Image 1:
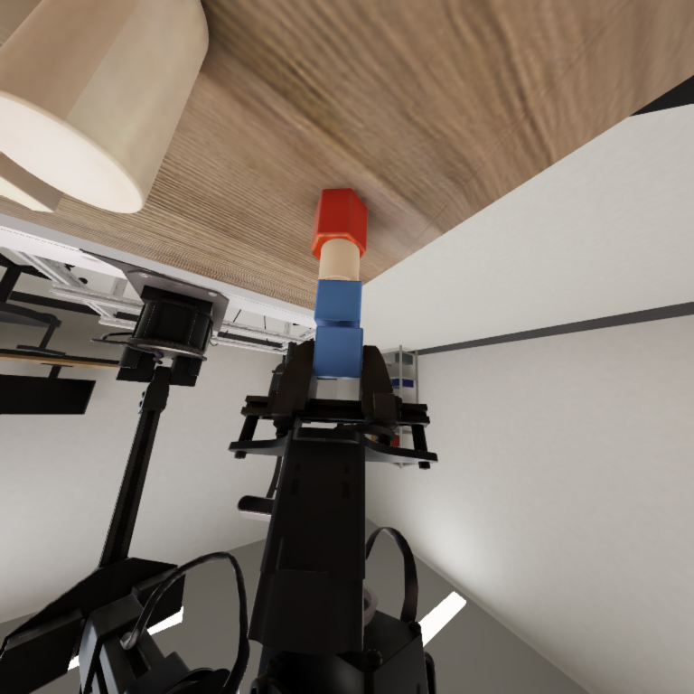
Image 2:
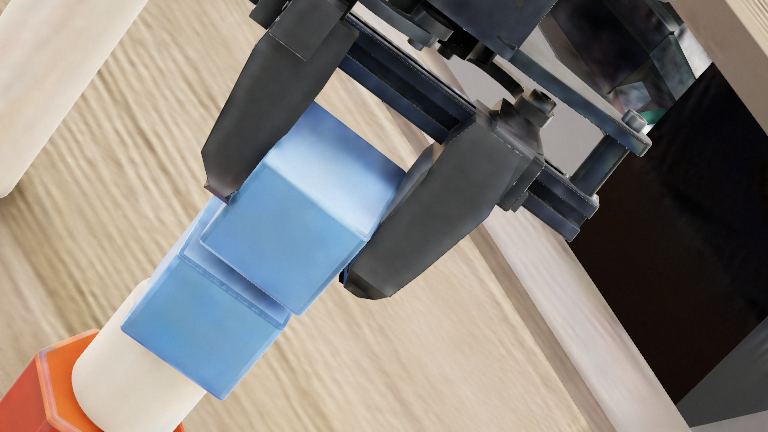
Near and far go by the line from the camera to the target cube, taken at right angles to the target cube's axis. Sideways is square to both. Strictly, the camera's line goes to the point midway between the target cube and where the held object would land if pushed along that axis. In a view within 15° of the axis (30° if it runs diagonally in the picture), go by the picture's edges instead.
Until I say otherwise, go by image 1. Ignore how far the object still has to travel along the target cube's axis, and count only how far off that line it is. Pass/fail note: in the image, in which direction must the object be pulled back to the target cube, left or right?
Left

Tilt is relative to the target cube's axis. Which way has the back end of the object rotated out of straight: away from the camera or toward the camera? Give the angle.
Away from the camera, 2°

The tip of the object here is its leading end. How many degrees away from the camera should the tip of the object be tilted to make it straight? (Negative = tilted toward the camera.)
2°

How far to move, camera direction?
2.4 mm away from the camera.

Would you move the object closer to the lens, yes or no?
No
